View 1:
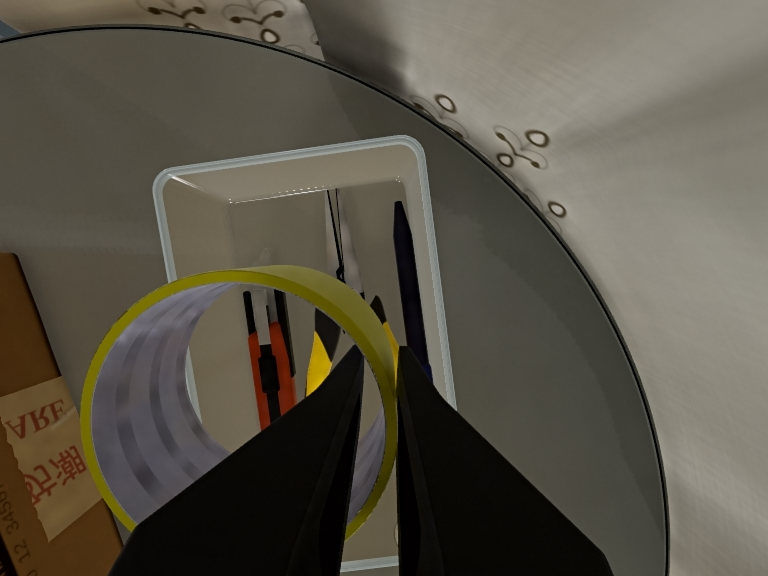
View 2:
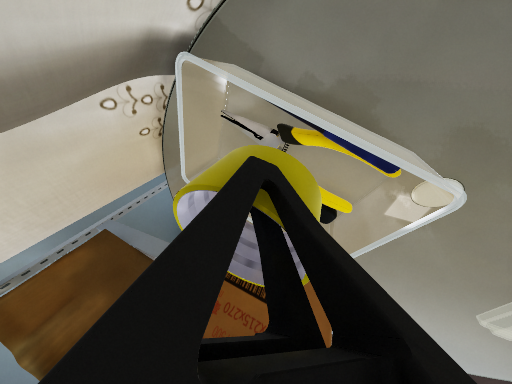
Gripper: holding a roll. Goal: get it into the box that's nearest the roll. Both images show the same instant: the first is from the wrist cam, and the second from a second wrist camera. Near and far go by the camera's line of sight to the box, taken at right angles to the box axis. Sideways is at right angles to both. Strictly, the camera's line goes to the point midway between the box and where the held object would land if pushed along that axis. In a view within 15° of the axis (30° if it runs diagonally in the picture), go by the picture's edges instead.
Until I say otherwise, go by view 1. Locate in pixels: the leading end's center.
(285, 374)
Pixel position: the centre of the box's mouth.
(316, 370)
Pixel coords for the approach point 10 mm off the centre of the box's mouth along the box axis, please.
(310, 378)
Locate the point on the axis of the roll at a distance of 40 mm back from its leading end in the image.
(246, 419)
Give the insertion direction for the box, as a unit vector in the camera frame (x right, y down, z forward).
[0.01, -0.07, 1.00]
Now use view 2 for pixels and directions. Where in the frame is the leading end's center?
(263, 197)
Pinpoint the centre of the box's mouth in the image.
(270, 186)
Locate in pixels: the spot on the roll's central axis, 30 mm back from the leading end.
(246, 226)
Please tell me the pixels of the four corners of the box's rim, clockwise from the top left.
(176, 53), (469, 201), (328, 268), (182, 180)
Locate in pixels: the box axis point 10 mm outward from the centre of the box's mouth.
(265, 194)
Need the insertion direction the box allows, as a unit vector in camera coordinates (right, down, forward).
[0.41, -0.56, 0.72]
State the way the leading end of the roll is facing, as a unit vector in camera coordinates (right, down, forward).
[0.40, -0.58, 0.72]
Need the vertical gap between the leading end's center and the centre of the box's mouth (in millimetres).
3 mm
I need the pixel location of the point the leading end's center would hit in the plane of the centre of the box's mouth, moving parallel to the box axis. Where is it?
(264, 196)
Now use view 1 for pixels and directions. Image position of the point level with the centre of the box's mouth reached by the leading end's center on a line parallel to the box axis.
(287, 372)
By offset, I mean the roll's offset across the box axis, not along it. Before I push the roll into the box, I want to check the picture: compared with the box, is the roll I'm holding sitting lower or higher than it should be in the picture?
lower
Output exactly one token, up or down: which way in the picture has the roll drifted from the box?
down
